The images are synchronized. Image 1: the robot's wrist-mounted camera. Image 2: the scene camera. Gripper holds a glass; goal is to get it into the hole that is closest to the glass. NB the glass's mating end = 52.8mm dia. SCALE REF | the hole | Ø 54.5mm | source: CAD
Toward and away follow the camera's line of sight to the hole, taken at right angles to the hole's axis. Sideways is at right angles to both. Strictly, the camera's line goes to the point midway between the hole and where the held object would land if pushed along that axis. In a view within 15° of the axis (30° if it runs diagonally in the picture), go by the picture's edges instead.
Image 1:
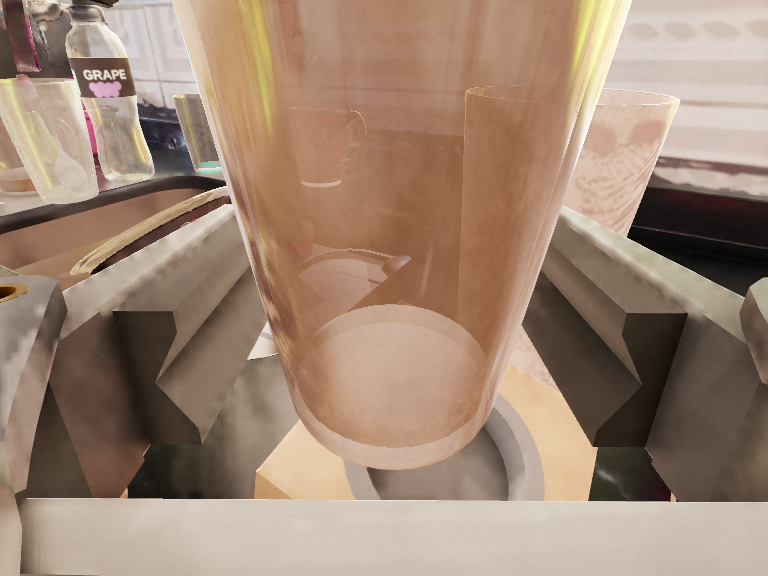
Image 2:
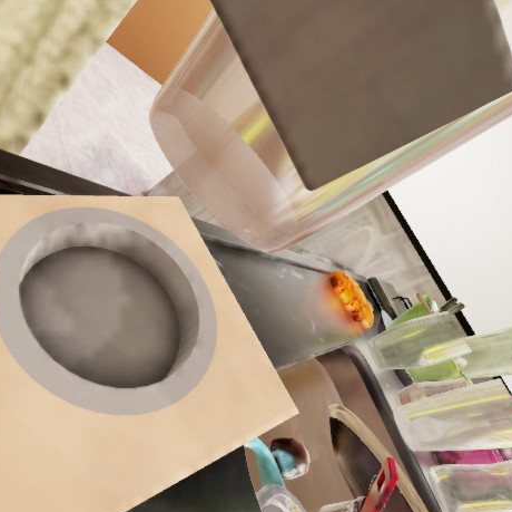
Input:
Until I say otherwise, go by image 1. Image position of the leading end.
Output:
[392, 382]
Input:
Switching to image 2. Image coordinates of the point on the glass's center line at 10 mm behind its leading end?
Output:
[248, 151]
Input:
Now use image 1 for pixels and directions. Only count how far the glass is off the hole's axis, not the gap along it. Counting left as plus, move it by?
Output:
-22.7 mm
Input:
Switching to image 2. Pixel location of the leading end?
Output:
[219, 178]
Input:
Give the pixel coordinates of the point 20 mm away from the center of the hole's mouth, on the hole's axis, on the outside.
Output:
[145, 254]
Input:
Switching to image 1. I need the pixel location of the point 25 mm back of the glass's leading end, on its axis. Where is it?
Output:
[393, 307]
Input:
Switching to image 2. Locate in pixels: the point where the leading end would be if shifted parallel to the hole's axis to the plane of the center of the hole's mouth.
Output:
[164, 253]
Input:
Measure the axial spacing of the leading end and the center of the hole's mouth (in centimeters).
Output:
3.37
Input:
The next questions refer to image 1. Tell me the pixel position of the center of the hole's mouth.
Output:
[445, 449]
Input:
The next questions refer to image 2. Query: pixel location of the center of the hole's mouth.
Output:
[118, 294]
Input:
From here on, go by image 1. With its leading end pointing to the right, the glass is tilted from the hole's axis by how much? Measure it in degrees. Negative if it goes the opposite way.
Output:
16
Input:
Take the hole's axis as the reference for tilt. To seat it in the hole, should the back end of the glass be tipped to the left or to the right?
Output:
right
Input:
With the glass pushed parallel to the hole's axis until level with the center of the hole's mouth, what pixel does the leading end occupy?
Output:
[366, 439]
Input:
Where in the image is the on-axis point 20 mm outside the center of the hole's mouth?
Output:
[468, 420]
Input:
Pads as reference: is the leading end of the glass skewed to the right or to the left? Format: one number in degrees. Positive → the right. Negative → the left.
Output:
0
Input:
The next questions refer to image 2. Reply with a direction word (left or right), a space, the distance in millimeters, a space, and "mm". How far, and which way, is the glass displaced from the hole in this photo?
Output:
right 4.2 mm
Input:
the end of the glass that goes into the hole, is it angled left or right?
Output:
left
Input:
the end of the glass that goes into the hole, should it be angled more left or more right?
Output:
right
